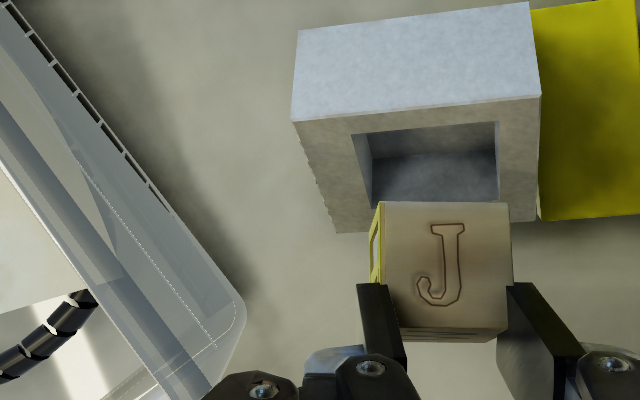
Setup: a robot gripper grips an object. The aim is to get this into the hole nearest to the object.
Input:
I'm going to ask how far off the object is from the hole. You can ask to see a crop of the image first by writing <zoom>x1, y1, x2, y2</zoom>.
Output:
<zoom>280, 40, 640, 400</zoom>
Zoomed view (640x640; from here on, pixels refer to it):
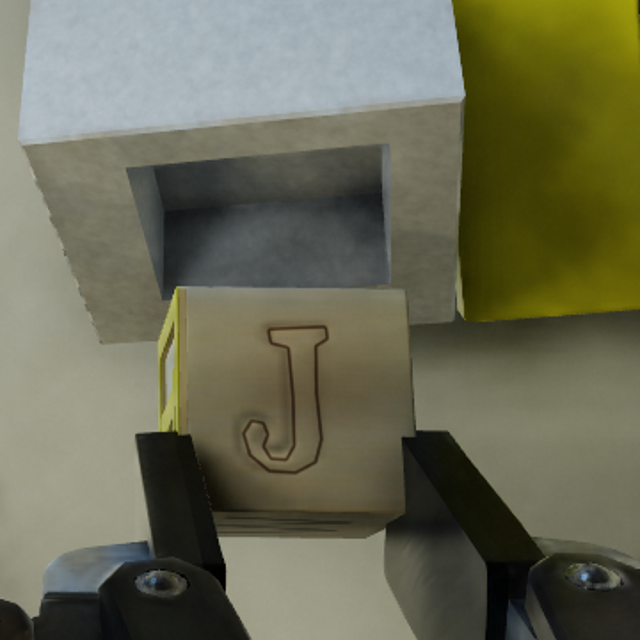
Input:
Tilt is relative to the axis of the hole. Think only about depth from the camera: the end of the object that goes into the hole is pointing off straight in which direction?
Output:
Toward the camera
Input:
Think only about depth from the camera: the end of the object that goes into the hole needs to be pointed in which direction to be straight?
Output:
Away from the camera
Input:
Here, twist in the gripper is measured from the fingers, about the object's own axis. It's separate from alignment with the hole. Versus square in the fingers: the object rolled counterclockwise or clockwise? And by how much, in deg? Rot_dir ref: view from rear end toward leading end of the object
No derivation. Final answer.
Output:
1 degree counterclockwise
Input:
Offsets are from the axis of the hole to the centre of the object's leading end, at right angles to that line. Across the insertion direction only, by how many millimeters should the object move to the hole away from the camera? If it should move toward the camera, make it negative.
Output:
-3 mm
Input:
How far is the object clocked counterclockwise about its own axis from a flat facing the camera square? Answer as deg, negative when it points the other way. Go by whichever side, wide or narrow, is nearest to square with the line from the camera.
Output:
-9
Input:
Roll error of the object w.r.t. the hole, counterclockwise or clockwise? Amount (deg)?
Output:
13 degrees clockwise
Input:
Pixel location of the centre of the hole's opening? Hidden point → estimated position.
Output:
(265, 229)
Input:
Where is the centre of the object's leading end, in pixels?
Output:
(273, 317)
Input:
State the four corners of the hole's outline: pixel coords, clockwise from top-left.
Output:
(121, 167), (389, 142), (393, 284), (162, 300)
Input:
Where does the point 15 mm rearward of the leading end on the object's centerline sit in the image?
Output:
(277, 422)
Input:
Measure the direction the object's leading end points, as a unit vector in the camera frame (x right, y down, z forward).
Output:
[0.01, -0.95, 0.30]
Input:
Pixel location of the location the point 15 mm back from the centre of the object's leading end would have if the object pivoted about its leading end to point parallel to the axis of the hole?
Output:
(276, 413)
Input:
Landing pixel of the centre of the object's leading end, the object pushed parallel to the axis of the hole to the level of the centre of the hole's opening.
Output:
(270, 241)
